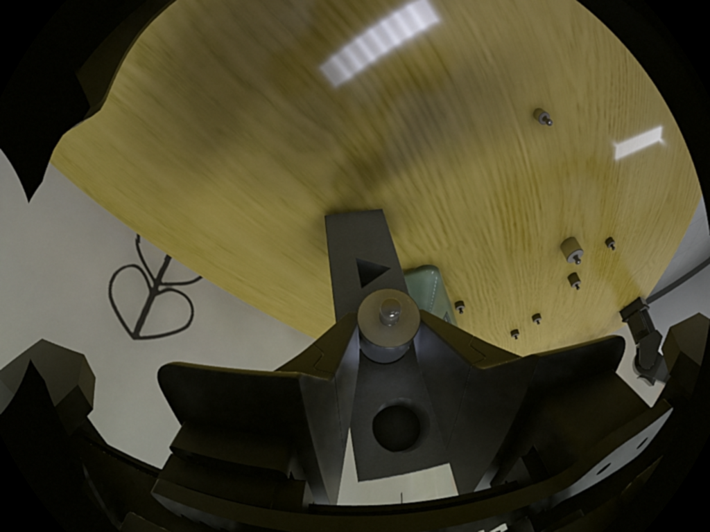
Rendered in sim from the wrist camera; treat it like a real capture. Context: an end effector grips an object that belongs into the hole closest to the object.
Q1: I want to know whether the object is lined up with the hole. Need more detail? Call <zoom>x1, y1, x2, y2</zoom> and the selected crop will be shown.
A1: <zoom>280, 250, 450, 420</zoom>
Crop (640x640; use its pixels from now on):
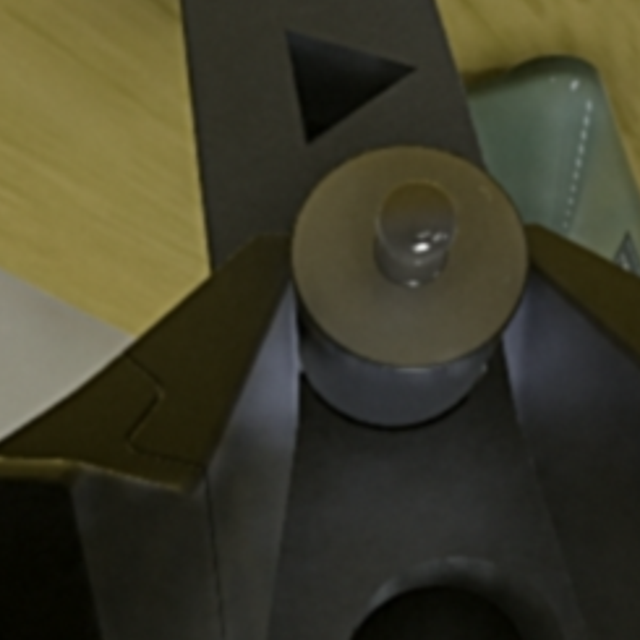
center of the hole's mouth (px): [391, 338]
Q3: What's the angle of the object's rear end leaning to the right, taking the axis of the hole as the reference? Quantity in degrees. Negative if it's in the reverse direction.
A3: 1
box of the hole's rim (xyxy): [293, 251, 489, 431]
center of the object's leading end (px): [392, 331]
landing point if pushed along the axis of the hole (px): [388, 354]
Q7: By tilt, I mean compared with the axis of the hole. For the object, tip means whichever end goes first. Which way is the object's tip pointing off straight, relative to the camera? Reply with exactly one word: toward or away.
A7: away
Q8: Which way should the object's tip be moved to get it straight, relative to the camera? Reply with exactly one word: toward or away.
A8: toward
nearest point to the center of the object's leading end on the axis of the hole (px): [395, 314]
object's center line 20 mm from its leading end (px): [405, 275]
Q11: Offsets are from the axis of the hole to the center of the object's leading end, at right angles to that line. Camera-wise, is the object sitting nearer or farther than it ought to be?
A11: nearer
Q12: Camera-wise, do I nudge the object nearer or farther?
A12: farther
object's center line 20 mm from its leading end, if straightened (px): [404, 255]
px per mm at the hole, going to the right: 7.9
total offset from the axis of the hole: 0.0022 m
